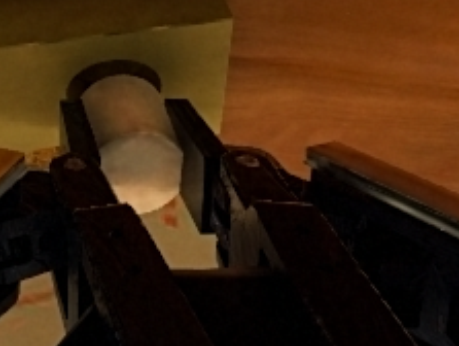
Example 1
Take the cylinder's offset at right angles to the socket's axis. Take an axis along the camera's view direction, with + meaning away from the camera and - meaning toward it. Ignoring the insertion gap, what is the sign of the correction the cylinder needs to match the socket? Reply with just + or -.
-

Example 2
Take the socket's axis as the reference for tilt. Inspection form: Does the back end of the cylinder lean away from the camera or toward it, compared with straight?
The back end leans 16° toward the camera.

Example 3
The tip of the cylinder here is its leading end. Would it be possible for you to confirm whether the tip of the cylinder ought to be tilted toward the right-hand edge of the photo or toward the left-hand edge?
It ought to be tilted toward the right-hand edge.

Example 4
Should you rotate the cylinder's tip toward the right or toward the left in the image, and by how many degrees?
Toward the right, 3°

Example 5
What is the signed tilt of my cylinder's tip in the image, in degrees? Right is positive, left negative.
-3°
